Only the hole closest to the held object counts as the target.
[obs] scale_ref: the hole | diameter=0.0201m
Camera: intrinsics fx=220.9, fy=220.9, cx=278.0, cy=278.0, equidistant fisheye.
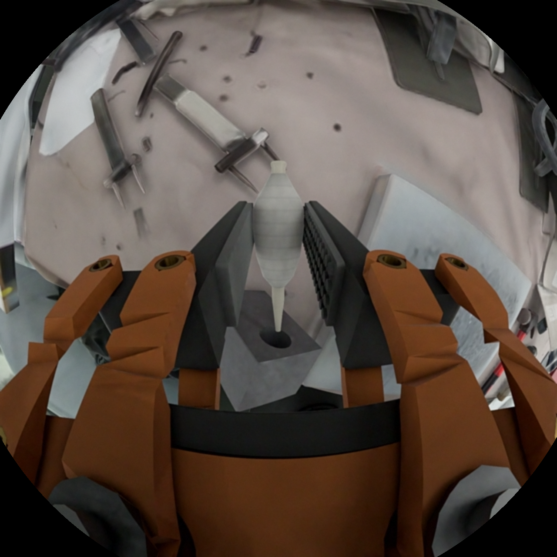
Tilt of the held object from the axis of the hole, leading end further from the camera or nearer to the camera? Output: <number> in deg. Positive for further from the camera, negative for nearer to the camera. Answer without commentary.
5
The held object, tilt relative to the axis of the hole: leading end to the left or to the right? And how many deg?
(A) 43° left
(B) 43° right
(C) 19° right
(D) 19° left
C
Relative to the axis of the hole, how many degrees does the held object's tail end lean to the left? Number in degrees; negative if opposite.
19
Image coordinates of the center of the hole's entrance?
[275, 337]
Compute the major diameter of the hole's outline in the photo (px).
34 px
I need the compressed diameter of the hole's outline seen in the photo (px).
19 px
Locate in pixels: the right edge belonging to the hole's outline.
[291, 343]
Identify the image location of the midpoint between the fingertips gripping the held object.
[278, 222]
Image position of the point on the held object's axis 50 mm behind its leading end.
[278, 244]
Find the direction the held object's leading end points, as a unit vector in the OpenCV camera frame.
[0.00, 0.93, 0.36]
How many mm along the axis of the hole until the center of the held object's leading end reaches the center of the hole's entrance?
4 mm
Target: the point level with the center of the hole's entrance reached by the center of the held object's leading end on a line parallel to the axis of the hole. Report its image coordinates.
[275, 336]
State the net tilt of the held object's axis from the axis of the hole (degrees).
20°
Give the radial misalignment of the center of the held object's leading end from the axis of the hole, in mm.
1 mm
